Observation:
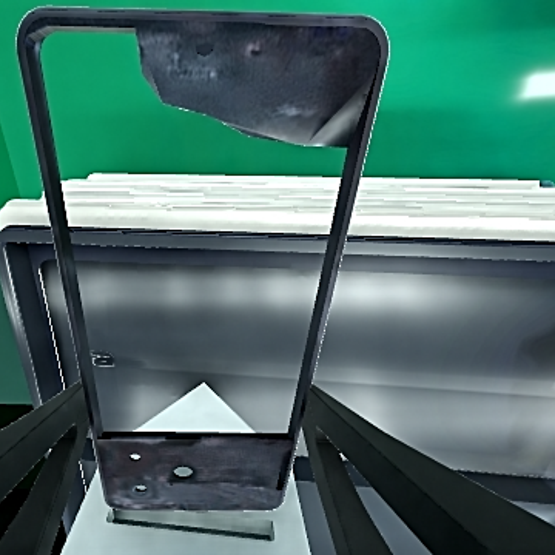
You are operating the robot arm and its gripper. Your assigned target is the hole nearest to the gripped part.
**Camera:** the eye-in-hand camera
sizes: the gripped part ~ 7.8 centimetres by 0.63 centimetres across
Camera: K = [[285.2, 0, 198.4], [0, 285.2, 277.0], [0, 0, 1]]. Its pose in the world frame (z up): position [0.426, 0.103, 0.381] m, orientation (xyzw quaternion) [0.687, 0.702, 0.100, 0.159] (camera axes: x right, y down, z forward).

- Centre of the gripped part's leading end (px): (194, 504)
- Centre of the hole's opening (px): (189, 521)
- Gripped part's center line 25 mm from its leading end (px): (195, 468)
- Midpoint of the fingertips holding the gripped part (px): (196, 394)
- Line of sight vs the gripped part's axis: 27.5°
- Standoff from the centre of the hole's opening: 16.8 mm
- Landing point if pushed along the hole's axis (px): (194, 527)
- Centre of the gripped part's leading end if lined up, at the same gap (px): (188, 498)
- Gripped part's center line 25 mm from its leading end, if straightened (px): (194, 465)
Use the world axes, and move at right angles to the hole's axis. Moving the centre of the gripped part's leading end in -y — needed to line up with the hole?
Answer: Yes
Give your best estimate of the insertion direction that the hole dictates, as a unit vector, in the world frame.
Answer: [1.00, 0.00, 0.00]
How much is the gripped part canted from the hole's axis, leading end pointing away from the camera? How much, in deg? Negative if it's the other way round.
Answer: 2.9
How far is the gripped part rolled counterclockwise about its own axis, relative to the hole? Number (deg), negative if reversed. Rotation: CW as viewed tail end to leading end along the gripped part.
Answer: 5.5
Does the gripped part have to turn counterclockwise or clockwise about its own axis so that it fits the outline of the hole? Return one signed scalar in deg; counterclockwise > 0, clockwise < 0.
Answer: -5.5
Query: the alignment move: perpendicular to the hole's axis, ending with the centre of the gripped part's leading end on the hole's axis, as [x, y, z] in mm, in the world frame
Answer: [0.0, -2.7, -2.2]
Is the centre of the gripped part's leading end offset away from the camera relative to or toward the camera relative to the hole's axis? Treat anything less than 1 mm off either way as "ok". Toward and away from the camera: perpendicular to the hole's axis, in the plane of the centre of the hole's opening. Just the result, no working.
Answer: Toward
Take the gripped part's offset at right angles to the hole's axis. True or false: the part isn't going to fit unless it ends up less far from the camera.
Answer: False
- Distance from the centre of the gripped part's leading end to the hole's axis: 3.5 mm
